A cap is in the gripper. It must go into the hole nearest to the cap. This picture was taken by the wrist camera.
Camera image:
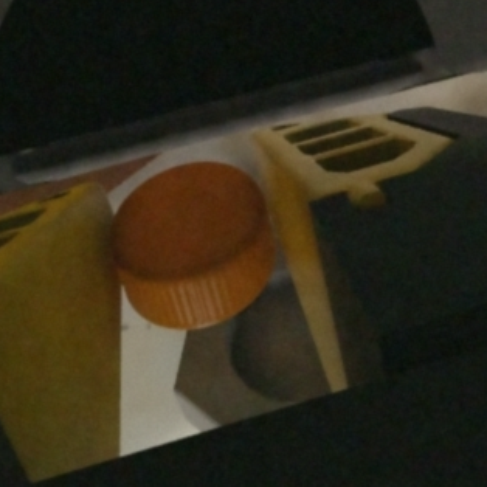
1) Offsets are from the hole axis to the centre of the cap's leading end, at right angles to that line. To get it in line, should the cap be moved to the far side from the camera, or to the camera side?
To the far side from the camera, 1.1 mm.
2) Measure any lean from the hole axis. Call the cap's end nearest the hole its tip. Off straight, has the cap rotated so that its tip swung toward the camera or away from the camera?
Toward the camera
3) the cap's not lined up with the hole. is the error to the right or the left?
to the left
